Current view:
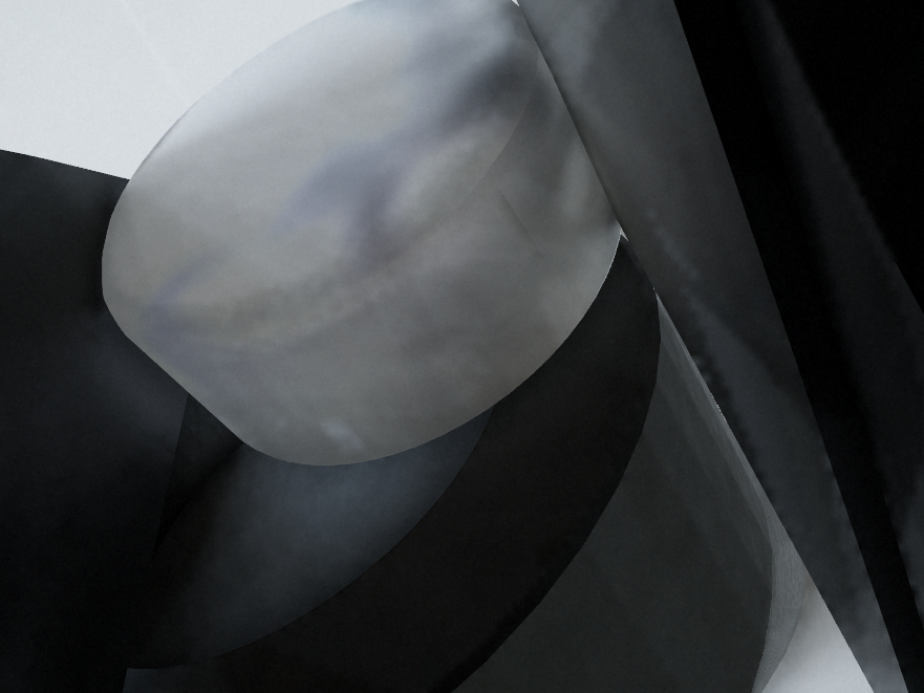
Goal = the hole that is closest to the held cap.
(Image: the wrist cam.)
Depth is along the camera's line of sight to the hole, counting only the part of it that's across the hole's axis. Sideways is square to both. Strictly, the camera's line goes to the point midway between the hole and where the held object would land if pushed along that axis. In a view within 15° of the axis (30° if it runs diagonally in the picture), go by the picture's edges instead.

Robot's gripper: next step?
Tilt the held cap's rear end 4° to the right and 10° away from the viewer, pivoting on its leading end. Shift the held cap 19 mm to the left. Then guide it straight in.
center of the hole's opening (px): (271, 442)
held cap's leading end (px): (404, 274)
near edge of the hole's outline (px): (344, 592)
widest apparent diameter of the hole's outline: 534 px
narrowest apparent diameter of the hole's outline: 261 px
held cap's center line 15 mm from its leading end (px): (317, 155)
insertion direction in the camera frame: [0.49, 0.74, 0.45]
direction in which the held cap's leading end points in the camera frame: [0.48, 0.64, 0.60]
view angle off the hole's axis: 61°
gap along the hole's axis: 6 mm
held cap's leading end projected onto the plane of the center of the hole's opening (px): (434, 319)
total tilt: 10°
